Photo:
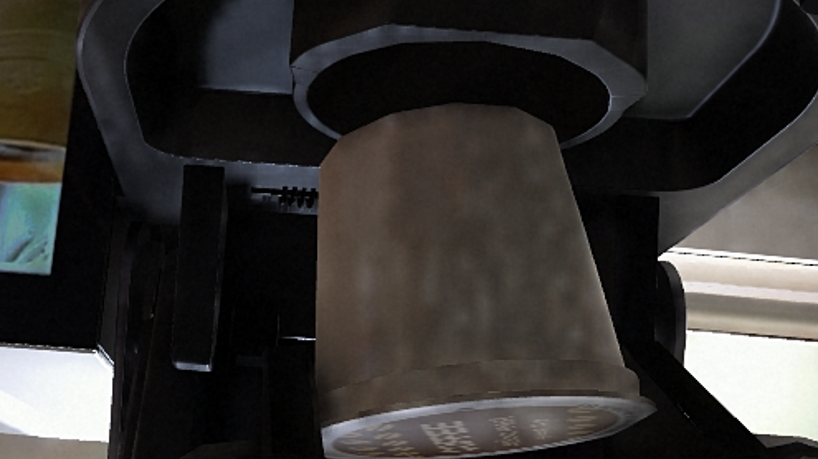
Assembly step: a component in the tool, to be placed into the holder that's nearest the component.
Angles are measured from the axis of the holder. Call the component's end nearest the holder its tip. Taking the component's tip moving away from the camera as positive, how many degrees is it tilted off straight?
2°
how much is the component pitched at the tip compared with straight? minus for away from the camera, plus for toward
-2°
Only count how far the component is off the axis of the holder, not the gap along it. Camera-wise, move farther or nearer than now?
Nearer
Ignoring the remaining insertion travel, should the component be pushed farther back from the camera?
No.
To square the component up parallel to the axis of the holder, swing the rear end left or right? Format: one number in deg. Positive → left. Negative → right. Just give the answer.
9
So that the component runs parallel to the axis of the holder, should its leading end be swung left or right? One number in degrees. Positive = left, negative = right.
-9
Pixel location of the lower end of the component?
(436, 153)
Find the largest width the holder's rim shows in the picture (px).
300 px
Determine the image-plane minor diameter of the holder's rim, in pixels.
119 px
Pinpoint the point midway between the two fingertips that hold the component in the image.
(451, 398)
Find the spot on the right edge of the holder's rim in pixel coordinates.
(607, 104)
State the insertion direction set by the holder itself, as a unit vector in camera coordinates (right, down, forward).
[0.08, -0.97, 0.24]
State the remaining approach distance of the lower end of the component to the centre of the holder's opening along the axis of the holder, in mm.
8 mm
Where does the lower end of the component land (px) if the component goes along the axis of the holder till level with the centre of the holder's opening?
(437, 109)
